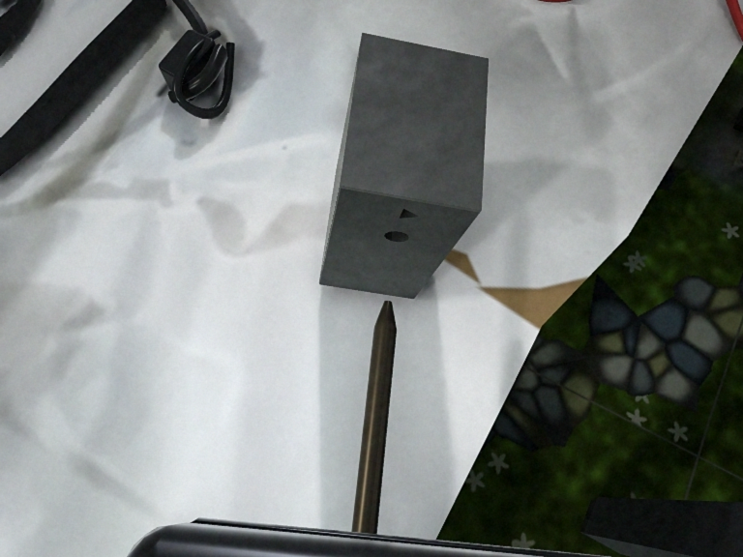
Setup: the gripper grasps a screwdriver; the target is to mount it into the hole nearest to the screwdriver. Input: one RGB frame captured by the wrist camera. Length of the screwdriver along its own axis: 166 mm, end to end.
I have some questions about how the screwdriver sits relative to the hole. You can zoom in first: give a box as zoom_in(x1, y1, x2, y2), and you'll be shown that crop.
zoom_in(300, 180, 520, 400)
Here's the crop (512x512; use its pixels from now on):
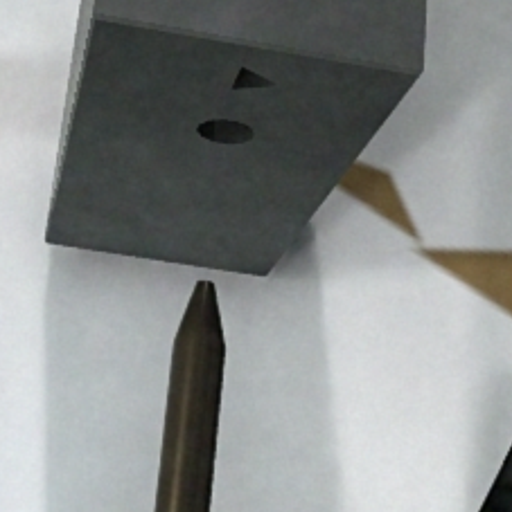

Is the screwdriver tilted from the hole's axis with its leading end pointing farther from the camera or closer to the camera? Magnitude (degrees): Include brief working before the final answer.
If it were straight, the screwdriver would be seen about 72° from end-on
It's seen about 75° from end-on
Its back end leans 75 - 72 = 3° farther from the camera, so its leading end points closer to the camera
Final answer: 3 degrees closer

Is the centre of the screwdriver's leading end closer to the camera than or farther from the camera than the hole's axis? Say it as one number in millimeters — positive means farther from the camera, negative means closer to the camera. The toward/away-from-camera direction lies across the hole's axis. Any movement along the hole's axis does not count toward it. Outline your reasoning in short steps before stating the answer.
Leading end at [205, 282], hole at [225, 132]
Gap along the axis ≈ 18.9 mm
Pushed straight in, it lands at [222, 123]
Its miss has a component of 8.1 px closer to the camera
Scale that way ≈ 3.74 px/mm
Offset = 8.1 / 3.74 = 2.2 mm
Final answer: -2.2
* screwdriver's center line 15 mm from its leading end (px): [191, 421]
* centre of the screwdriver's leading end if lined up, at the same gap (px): [209, 289]
